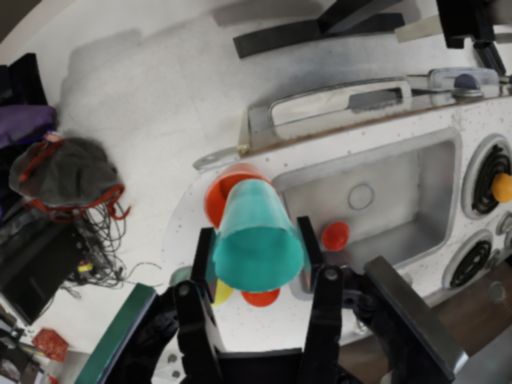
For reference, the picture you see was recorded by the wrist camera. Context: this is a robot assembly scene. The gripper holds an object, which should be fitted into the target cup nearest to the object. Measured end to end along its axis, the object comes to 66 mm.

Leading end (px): [252, 200]
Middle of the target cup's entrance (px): [241, 207]
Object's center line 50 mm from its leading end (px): [256, 243]
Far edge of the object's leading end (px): [252, 221]
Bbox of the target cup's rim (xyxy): [206, 174, 277, 236]
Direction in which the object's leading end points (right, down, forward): [-0.06, -0.45, 0.89]
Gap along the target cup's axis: 1.1 mm
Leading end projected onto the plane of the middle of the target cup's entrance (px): [252, 200]
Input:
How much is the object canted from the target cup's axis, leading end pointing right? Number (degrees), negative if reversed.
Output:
-1
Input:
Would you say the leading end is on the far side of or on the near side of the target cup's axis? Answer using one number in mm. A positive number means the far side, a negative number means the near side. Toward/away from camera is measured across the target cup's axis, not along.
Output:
-6.0
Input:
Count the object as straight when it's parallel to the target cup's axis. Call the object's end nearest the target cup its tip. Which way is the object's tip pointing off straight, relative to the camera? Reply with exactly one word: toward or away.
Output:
toward
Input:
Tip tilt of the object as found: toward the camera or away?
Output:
As found, the tip is tilted 2° toward the camera.
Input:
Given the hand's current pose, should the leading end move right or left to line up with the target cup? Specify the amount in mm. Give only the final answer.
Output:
Left, 8.2 mm
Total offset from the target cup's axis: 10.2 mm
